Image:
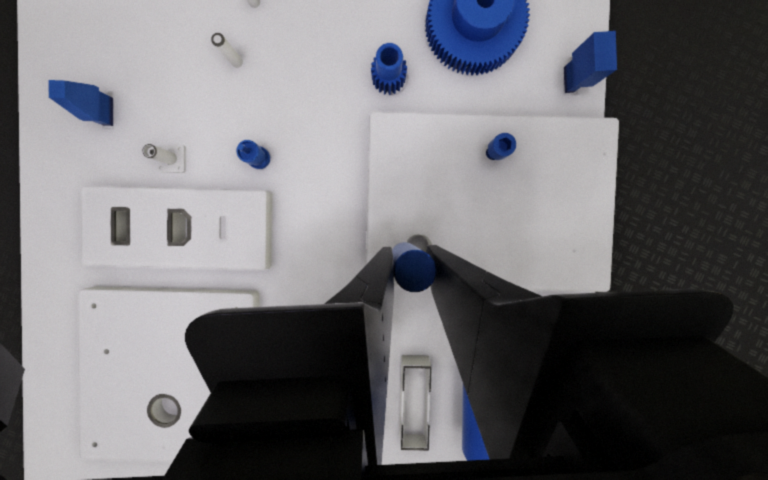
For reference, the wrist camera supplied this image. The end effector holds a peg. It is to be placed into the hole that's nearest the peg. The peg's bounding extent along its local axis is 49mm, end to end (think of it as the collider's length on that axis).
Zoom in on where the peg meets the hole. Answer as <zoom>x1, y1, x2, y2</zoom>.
<zoom>360, 190, 480, 310</zoom>
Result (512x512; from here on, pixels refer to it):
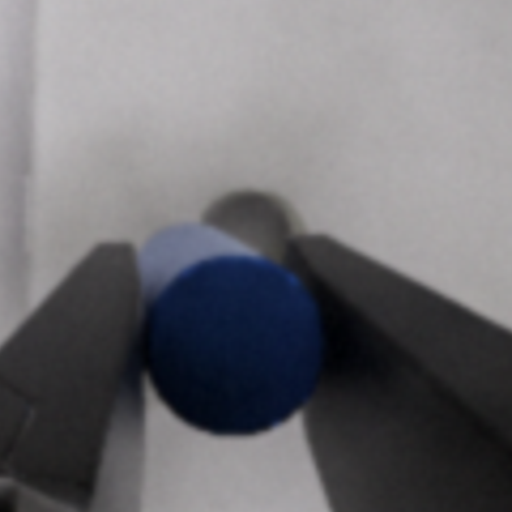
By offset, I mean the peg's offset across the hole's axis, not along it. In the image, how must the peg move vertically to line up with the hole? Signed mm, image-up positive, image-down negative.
+4 mm
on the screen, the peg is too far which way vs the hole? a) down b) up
a
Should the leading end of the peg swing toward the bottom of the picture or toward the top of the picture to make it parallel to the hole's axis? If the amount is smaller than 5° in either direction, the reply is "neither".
neither
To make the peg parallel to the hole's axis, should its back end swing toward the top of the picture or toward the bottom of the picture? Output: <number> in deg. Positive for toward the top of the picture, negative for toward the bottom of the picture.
1
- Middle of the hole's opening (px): [250, 247]
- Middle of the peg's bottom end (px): [189, 282]
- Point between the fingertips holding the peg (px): [195, 286]
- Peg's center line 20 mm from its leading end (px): [203, 302]
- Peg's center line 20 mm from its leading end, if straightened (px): [203, 299]
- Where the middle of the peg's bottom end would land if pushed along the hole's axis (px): [183, 275]
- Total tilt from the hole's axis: 1°
